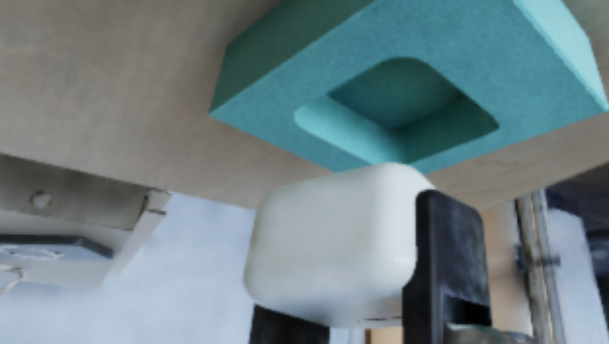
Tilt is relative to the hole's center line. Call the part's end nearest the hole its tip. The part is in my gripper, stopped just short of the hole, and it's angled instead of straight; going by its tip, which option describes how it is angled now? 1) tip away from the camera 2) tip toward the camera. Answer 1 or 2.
1
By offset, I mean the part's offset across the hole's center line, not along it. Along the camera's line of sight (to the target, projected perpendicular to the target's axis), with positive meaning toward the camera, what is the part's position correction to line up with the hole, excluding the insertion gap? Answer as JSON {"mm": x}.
{"mm": -2.3}
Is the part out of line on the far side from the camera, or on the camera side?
On the camera side, 2.3 mm.
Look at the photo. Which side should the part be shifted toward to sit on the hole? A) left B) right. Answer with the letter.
B
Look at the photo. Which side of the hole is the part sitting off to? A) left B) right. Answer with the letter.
A
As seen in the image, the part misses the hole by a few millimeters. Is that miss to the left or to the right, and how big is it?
To the left, 6.9 mm
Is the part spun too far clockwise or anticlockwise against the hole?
clockwise
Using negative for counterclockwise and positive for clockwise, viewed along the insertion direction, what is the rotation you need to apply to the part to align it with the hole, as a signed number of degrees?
-13°
